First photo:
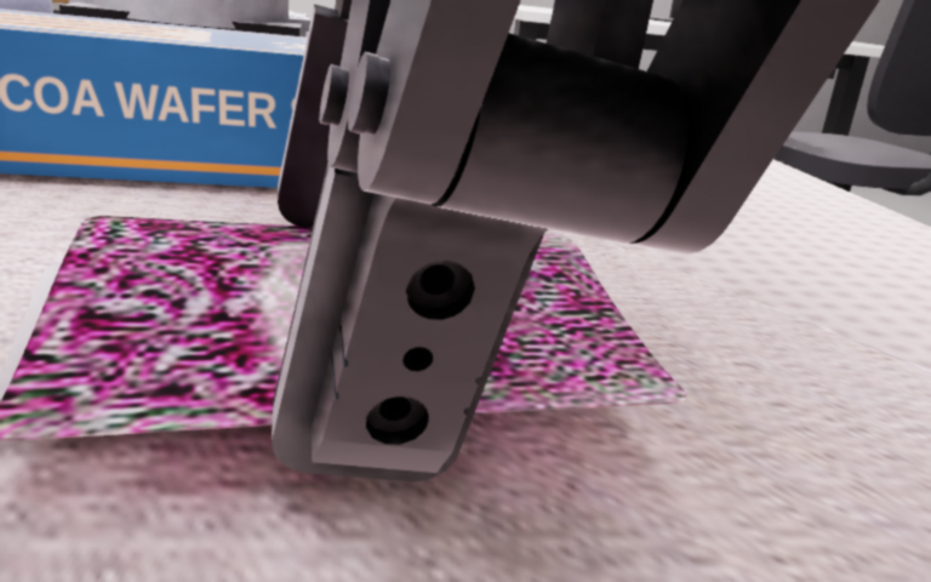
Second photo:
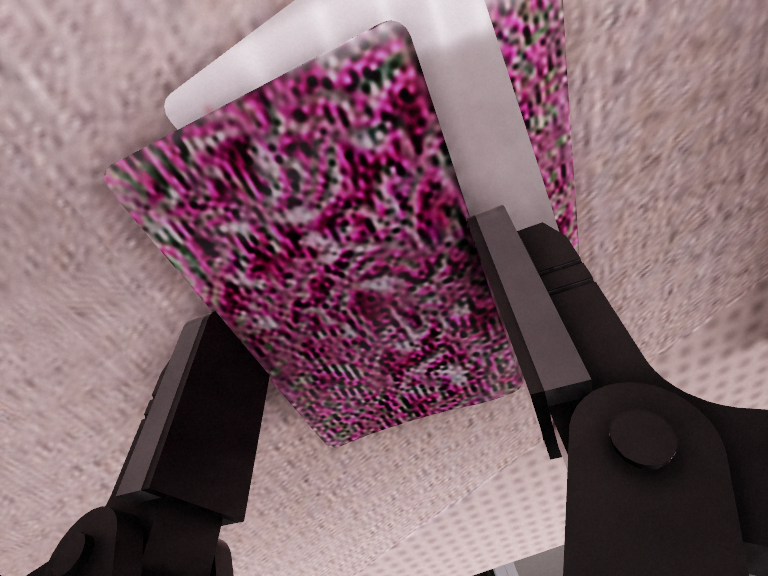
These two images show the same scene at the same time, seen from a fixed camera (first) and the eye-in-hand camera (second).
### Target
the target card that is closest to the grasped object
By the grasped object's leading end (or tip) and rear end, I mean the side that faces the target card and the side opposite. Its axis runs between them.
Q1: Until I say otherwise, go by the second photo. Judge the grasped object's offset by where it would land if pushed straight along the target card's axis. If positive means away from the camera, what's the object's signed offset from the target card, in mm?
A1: +10.5 mm

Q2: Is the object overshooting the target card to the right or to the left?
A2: left

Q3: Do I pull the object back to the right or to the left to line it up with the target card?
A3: right

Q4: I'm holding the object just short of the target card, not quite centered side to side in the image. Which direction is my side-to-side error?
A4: Leftward.

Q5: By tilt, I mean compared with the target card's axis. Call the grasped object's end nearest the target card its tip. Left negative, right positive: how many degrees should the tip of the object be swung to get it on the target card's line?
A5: -8°

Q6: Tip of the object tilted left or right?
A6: Right

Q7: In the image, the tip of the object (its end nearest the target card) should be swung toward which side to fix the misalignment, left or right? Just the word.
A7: left
